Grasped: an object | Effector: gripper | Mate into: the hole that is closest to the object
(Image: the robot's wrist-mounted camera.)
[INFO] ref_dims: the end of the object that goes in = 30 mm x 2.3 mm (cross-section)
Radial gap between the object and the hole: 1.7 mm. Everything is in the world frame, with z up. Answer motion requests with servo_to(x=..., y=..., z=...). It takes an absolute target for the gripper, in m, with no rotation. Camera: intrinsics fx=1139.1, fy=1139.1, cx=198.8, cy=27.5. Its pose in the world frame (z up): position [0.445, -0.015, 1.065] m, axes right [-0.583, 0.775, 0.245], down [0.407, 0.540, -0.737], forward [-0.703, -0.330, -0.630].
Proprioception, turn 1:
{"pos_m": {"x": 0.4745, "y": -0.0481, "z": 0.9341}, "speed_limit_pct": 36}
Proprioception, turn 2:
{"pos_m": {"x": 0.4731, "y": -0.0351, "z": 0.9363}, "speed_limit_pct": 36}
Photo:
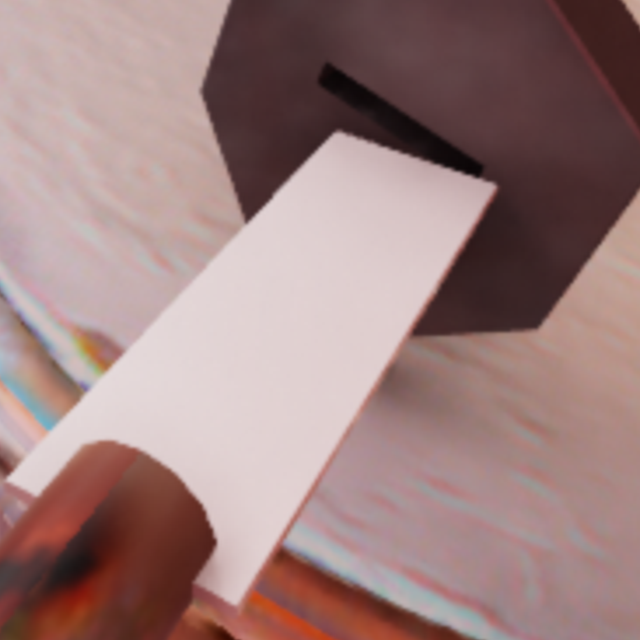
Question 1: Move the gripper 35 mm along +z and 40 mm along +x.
servo_to(x=0.5131, y=-0.0351, z=0.9713)

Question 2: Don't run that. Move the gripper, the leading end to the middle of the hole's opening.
servo_to(x=0.4700, y=-0.0412, z=0.9390)

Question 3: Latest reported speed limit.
36%
